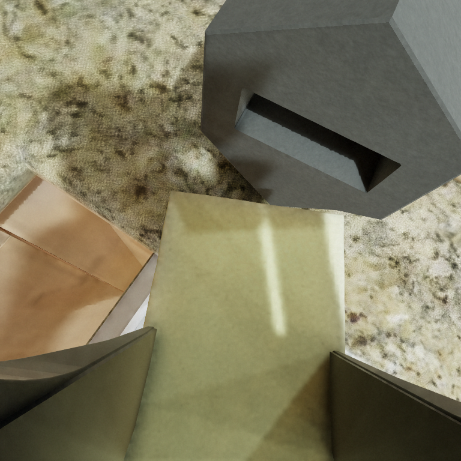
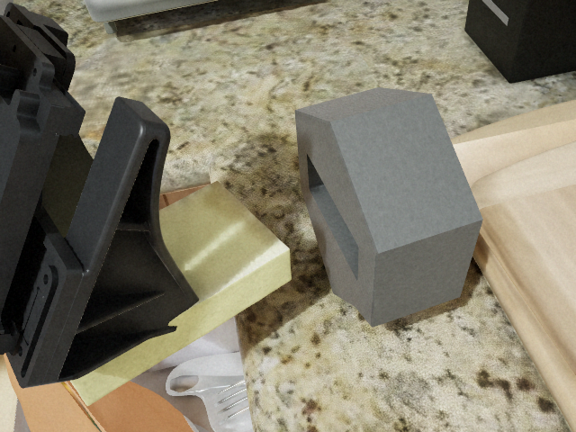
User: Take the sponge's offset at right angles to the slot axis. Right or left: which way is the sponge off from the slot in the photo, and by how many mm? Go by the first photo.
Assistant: Left, 9 mm
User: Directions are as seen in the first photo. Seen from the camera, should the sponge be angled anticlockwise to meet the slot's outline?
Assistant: No
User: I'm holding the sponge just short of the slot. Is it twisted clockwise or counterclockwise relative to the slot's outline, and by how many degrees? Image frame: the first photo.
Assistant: Counterclockwise, 2.9 degrees.
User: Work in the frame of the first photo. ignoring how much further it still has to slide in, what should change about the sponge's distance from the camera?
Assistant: make it closer
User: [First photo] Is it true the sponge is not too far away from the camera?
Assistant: No
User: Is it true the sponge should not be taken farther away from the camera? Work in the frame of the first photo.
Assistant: Yes
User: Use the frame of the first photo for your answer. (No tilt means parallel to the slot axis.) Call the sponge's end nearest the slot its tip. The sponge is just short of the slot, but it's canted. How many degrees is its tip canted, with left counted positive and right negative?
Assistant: +18.7°
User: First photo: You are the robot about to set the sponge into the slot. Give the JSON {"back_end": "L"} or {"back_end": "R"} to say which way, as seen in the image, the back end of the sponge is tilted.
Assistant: {"back_end": "R"}
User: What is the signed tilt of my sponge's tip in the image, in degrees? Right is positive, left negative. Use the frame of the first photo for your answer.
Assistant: -18.7°
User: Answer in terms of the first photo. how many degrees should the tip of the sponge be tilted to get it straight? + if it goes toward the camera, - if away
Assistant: +3.0°
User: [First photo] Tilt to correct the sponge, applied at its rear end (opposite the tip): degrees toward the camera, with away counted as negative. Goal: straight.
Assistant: -3.0°
